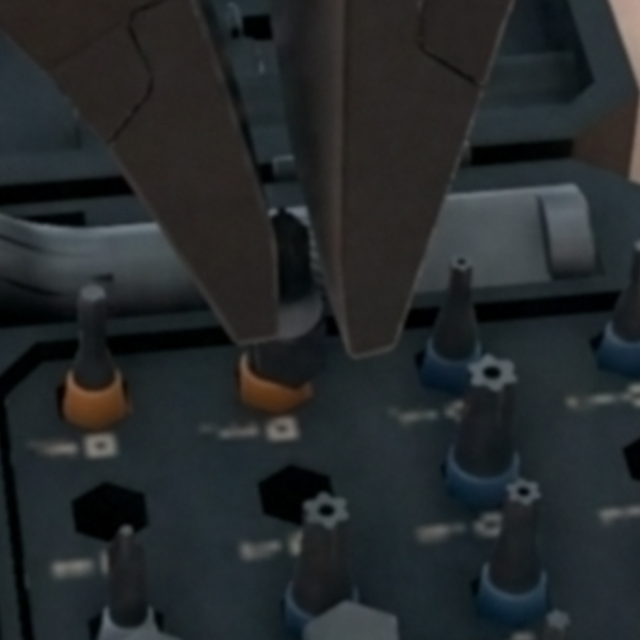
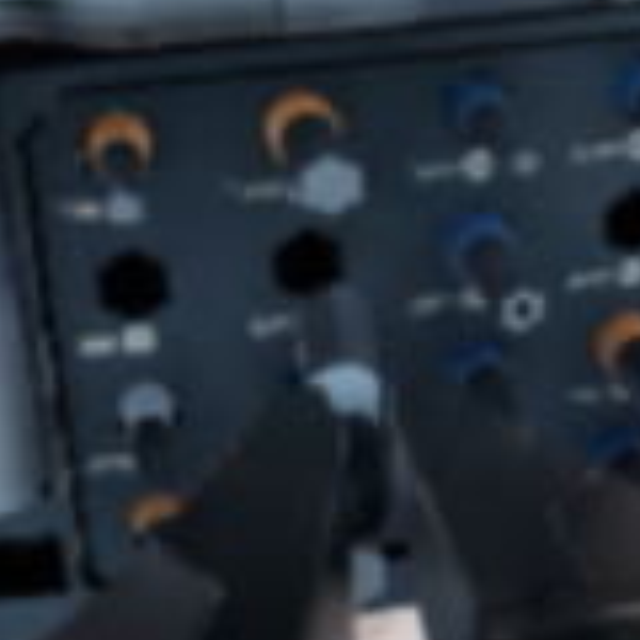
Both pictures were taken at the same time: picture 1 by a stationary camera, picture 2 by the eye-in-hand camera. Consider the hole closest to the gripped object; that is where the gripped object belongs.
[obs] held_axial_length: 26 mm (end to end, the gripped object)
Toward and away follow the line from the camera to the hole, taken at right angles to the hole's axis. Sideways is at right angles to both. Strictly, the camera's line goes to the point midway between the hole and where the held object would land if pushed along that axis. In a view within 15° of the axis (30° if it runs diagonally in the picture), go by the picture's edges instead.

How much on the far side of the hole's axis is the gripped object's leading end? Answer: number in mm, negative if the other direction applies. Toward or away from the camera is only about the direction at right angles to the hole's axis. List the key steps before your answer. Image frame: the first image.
The first image: leading end at (290, 360), hole at (297, 494)
The second image: leading end at (331, 309), hole at (309, 265)
Let g be the gap along the axis, d the offset away from the first image's camera, and s the offset to the right in the first image
s ≈ -1.1 mm
In the first image it looks 12.4 mm out along the axis: 0.67 g + 0.74 d = 12.4
In the second image it looks 4.4 mm out along the axis: 0.48 g - 0.78 d + 0.4 s = 4.4
Solving: g = 15.1 mm, d = 3.1 mm
So: 3.1
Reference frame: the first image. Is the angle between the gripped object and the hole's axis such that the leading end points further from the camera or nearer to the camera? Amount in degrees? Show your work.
Leading end at (290, 360)
20 mm back along its center line: (284, 249)
If it were straight, that would be at (295, 199)
The difference has a component of 43.6 px nearer to the camera
At about 7.77 px/mm, that's 43.6 / 7.77 = 5.6 mm
Its tail end leans asin(5.6 / 20) = 16° that way, so its leading end points further from the camera
So: 16 degrees further
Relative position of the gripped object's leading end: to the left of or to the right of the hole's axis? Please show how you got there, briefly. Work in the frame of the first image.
Leading end at (290, 360), hole at (297, 494)
Gap along the axis ≈ 15.2 mm
Pushed straight in, it lands at (286, 471)
Its miss has a component of 11.7 px to the left
Scale that way ≈ 10.42 px/mm
Offset = 11.7 / 10.42 = 1.1 mm
So: Left
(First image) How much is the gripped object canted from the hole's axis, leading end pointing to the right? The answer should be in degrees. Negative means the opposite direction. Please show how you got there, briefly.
Leading end at (290, 360)
20 mm back along its center line: (284, 249)
If it were straight, that would be at (295, 199)
The difference has a component of 9.3 px to the left
At about 11.4 px/mm, that's 9.3 / 11.4 = 0.8 mm
Its tail end leans asin(0.8 / 20) = 2° that way, so its leading end points to the right
So: 2
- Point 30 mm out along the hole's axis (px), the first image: (305, 266)
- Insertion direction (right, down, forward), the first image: [-0.02, 0.69, 0.72]
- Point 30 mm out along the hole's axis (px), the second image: (374, 426)
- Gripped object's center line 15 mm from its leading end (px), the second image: (350, 436)
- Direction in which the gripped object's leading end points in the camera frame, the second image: [-0.06, -0.56, 0.82]
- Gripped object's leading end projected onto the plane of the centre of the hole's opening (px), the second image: (302, 238)
